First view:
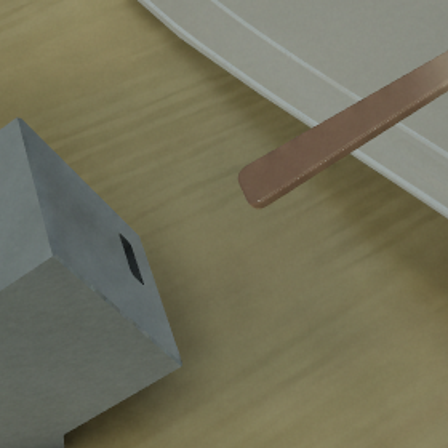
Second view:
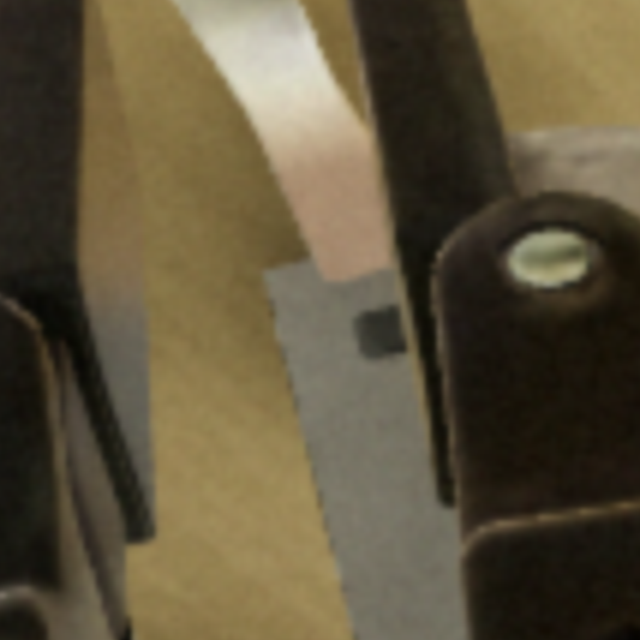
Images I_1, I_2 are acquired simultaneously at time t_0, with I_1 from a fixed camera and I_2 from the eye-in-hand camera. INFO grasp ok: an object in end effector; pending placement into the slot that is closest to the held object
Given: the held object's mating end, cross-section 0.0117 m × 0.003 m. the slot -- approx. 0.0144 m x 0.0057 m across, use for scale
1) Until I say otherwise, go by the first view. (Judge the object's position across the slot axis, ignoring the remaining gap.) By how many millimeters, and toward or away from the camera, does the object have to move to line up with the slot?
1.6 mm toward the camera.
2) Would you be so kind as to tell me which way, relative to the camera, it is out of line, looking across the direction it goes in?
Away from the camera
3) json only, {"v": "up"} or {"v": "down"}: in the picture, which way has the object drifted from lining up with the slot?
{"v": "down"}
